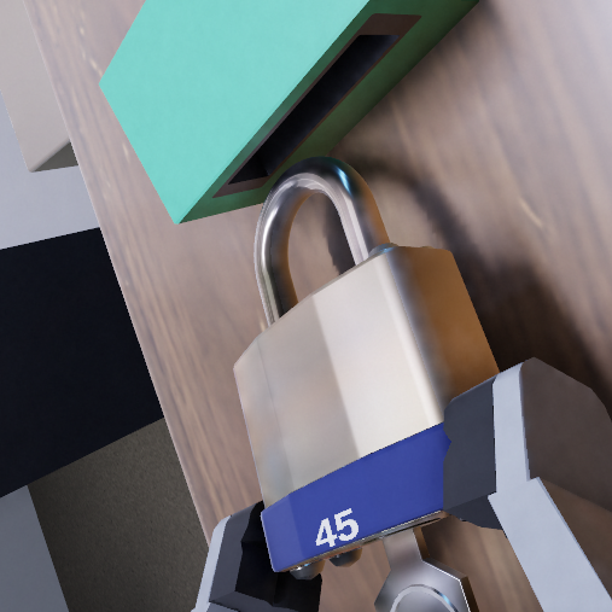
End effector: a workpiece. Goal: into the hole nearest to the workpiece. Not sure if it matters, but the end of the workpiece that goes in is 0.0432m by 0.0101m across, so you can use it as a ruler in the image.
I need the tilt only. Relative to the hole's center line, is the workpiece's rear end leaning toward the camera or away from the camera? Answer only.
Toward
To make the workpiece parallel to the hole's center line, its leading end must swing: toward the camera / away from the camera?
Toward
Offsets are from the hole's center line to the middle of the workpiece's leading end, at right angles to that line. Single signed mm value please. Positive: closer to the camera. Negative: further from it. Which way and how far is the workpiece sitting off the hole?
-15.2
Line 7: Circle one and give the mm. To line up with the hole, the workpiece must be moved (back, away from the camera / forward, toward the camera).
Forward, toward the camera, 15.2 mm
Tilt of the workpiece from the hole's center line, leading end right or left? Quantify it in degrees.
11.3° right
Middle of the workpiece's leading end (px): [290, 172]
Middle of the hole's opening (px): [307, 115]
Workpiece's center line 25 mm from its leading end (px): [323, 278]
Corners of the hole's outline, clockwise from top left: [359, 34], [400, 34], [268, 176], [227, 184]
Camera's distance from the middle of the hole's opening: 13.2 cm
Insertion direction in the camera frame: [-0.51, -0.84, 0.20]
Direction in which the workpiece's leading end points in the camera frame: [-0.29, -0.86, 0.43]
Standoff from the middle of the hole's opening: 2.9 mm
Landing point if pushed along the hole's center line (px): [283, 160]
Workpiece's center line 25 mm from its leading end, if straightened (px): [351, 274]
